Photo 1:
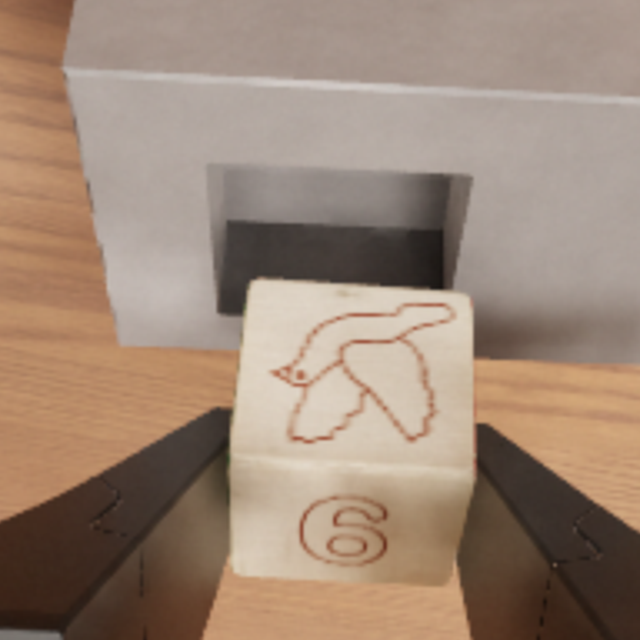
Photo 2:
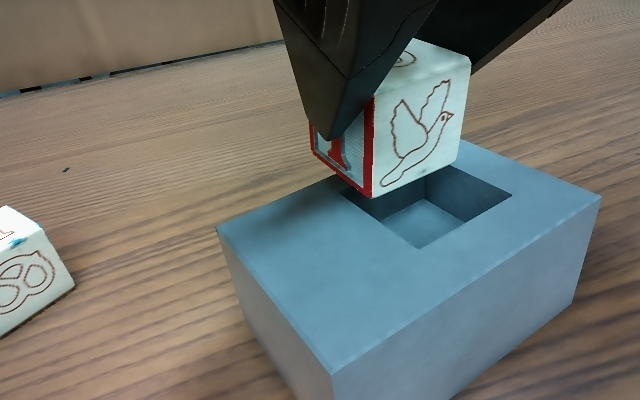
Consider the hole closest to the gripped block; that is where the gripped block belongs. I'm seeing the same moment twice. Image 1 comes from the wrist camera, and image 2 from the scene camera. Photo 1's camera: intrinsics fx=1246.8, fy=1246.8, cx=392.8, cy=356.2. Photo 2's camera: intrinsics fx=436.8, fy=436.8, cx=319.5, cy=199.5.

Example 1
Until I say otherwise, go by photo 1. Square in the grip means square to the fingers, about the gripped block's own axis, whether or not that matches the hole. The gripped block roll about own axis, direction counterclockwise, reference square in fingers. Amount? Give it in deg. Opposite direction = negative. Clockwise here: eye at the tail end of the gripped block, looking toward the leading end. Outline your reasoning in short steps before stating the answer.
Across its leading end, its midline runs from (249, 341) to (459, 355)
Square in the fingers, that would run from (249, 342) to (459, 354)
So it's rolled about 1° clockwise
Answer: -1
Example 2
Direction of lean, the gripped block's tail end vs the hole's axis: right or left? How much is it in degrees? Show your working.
Leading end at (354, 348)
20 mm back along its center line: (349, 466)
If it were straight, that would be at (352, 472)
The difference has a component of 3.8 px left
At about 7.45 px/mm, that's 3.8 / 7.45 = 0.5 mm
Its tail end leans asin(0.5 / 20) = 1° that way, so its leading end points right
Answer: left, 1 deg
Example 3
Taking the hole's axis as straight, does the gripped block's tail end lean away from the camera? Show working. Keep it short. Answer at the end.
If it were straight, the gripped block would be seen about 57° from end-on
It's seen about 52° from end-on
Its tail end leans 57 - 52 = 5° toward the camera, so its leading end points away from the camera
Answer: no
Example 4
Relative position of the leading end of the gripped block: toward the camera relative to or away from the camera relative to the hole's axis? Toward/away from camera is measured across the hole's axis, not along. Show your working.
Photo 1: leading end at (354, 348), hole at (335, 250)
Photo 2: leading end at (381, 158), hole at (421, 193)
Let g be the gap along the axis, d the offset away from photo 1's camera, and s the offset to the right in photo 1
s ≈ 3.0 mm
In photo 1 it looks 14.0 mm out along the axis: 0.79 g + 0.61 d - 0.01 s = 14.0
In photo 2 it looks -11.6 mm across the axis (right is positive): -0.71 d - 0.7 s = -11.6
Solving: g = 7.4 mm, d = 13.4 mm
Answer: away
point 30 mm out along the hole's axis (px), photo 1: (330, 441)
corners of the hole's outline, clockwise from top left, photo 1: (204, 162), (474, 175), (445, 323), (217, 314)
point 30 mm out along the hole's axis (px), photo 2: (423, 90)
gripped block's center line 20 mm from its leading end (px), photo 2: (383, 93)
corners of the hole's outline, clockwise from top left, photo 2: (337, 192), (424, 152), (513, 195), (418, 249)
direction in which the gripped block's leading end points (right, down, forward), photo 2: [0.05, 0.80, 0.60]
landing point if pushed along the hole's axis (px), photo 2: (382, 180)
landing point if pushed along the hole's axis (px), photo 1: (355, 306)
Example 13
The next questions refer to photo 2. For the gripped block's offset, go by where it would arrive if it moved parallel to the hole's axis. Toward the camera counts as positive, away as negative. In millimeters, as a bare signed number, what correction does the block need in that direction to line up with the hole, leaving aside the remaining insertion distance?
7.8
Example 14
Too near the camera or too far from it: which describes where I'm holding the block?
Too far from it.
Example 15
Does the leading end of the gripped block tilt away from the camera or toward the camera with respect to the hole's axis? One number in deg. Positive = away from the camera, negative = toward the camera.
3
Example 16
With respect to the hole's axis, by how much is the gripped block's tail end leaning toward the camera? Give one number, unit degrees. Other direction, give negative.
3
